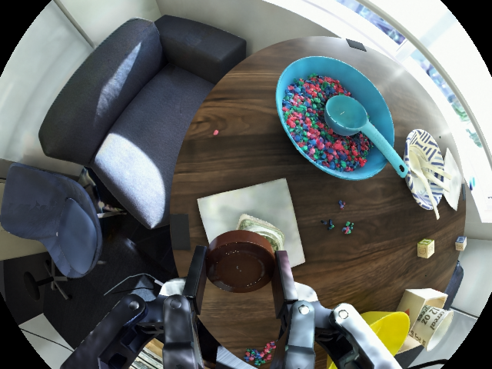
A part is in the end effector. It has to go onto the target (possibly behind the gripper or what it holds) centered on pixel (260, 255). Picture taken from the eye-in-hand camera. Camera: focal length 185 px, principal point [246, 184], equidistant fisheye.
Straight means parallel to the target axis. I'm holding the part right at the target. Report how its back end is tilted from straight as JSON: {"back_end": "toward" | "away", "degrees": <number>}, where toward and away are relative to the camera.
{"back_end": "away", "degrees": 23}

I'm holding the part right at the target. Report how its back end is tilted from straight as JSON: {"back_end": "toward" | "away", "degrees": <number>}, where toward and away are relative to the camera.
{"back_end": "away", "degrees": 23}

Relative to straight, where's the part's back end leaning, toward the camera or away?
It's leaning away from the camera.

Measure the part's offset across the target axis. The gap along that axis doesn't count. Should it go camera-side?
No.

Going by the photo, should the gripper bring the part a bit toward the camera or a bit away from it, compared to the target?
A bit away from the camera, 6.0 mm.

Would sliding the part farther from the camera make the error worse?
No

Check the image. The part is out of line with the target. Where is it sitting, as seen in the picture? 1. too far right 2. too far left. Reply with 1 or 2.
2
